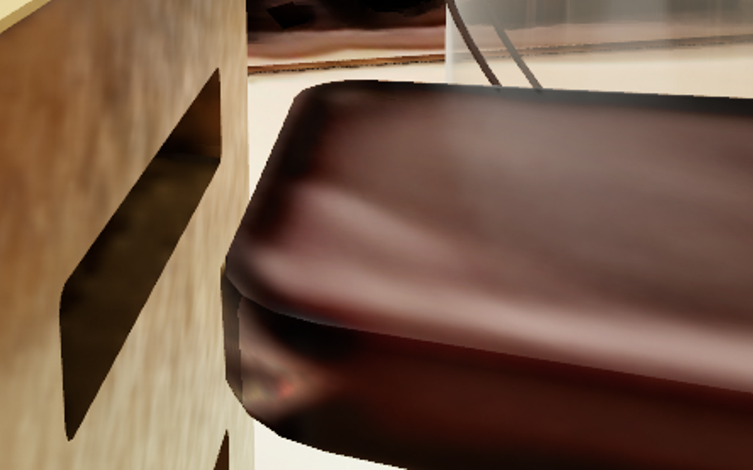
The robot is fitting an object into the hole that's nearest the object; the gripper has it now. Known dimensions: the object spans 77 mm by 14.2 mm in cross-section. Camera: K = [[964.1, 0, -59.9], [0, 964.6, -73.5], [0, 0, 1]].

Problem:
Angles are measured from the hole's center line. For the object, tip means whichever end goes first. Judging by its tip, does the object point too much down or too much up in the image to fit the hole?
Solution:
down
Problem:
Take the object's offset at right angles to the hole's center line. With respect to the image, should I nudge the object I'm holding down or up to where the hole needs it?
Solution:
down
